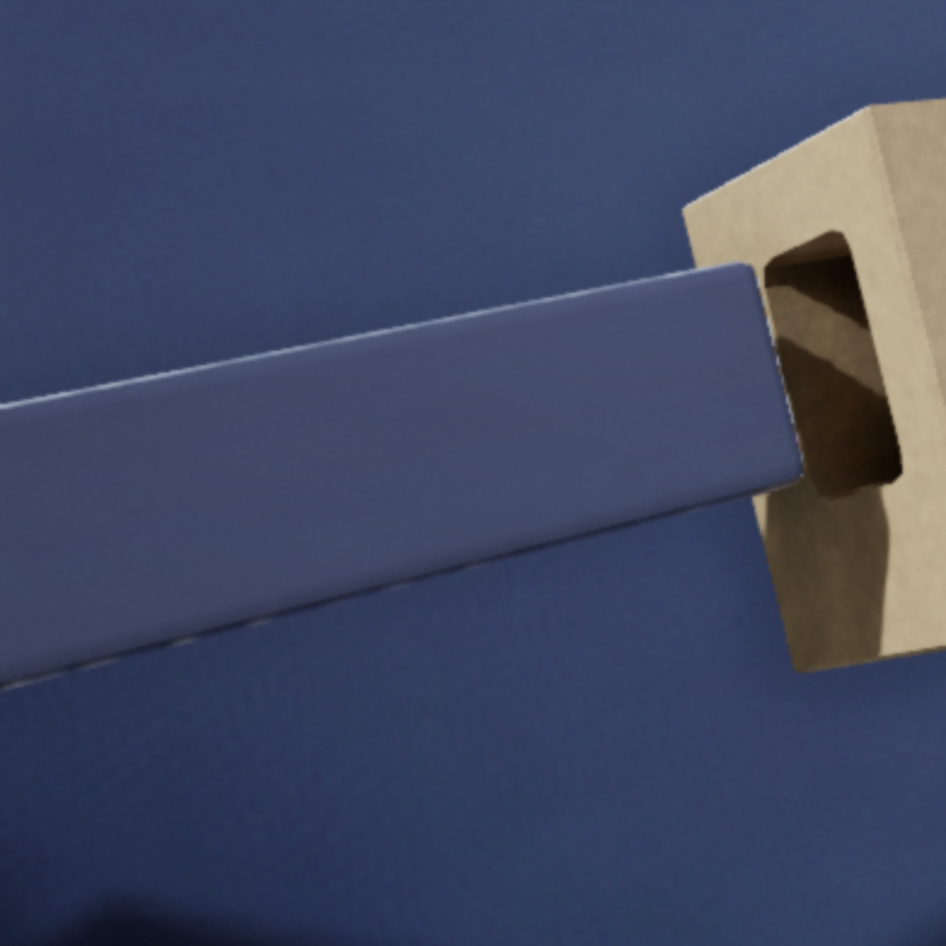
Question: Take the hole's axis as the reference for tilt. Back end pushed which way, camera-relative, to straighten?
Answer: Toward the camera.
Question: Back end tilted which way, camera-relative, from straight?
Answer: Away from the camera.
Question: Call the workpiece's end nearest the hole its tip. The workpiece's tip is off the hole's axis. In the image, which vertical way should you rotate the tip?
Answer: Down
